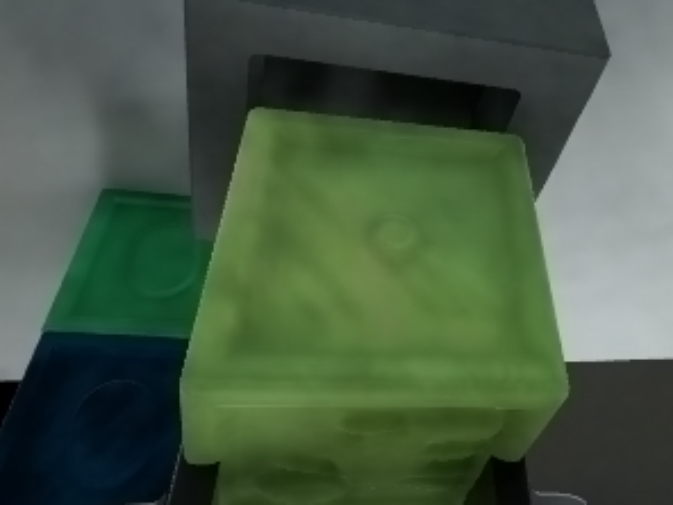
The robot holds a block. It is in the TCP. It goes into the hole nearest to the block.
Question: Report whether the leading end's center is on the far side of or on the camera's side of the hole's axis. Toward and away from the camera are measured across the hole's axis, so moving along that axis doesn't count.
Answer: Far side
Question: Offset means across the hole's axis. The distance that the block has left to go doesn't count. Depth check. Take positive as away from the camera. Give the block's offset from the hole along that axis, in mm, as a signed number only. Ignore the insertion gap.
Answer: +2.9
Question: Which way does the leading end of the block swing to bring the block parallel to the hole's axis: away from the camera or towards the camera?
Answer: Towards
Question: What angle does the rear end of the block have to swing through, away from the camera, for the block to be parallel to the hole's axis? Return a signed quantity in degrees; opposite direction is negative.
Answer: 2
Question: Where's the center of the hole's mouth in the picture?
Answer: (371, 158)
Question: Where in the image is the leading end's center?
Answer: (372, 202)
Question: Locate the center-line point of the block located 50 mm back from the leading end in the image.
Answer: (362, 445)
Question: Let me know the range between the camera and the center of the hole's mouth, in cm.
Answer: 15.8 cm
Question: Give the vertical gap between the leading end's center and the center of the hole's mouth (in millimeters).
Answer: 10.0 mm
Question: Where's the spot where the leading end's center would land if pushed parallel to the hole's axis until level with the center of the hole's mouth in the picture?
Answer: (375, 166)
